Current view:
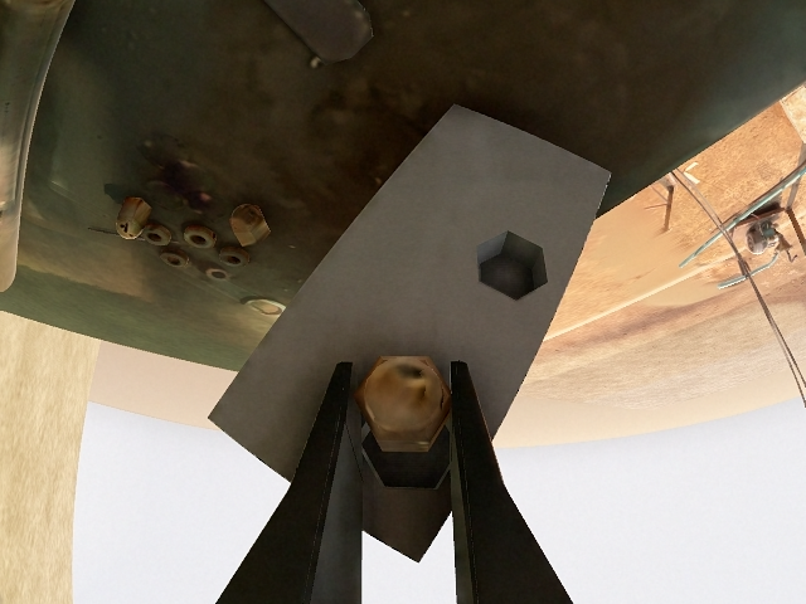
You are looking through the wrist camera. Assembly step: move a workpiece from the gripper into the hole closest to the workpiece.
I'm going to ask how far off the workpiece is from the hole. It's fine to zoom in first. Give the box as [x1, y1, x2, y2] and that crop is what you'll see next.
[310, 340, 520, 550]
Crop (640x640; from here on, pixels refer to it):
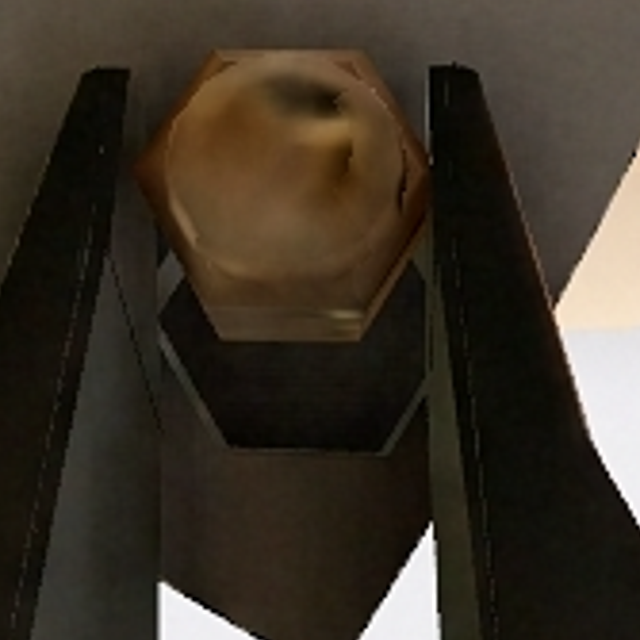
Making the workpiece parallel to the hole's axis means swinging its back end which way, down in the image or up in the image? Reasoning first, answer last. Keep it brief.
Leading end at (292, 230)
20 mm back along its center line: (280, 149)
If it were straight, that would be at (287, 173)
The difference has a component of 24.6 px up in the image
At about 16.93 px/mm, that's 24.6 / 16.93 = 1.5 mm
Its back end leans asin(1.5 / 20) = 4° that way, so its leading end points down in the image
Final answer: down
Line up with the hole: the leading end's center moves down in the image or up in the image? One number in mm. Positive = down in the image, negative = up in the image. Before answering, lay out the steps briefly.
Leading end at (292, 230), hole at (303, 310)
Gap along the axis ≈ 6.5 mm
Pushed straight in, it lands at (294, 244)
Its miss has a component of 66.6 px up in the image
Scale that way ≈ 12.74 px/mm
Offset = 66.6 / 12.74 = 5.2 mm
Final answer: 5.2
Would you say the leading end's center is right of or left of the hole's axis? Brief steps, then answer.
Leading end at (292, 230), hole at (303, 310)
Gap along the axis ≈ 6.5 mm
Pushed straight in, it lands at (294, 244)
Its miss has a component of 9.7 px left
Scale that way ≈ 13.05 px/mm
Offset = 9.7 / 13.05 = 0.7 mm
Final answer: left
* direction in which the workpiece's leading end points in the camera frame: [0.04, 0.49, 0.87]
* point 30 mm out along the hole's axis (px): (300, 254)
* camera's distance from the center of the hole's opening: 9.8 cm
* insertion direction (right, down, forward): [0.02, 0.42, 0.91]
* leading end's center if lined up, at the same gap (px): (303, 301)
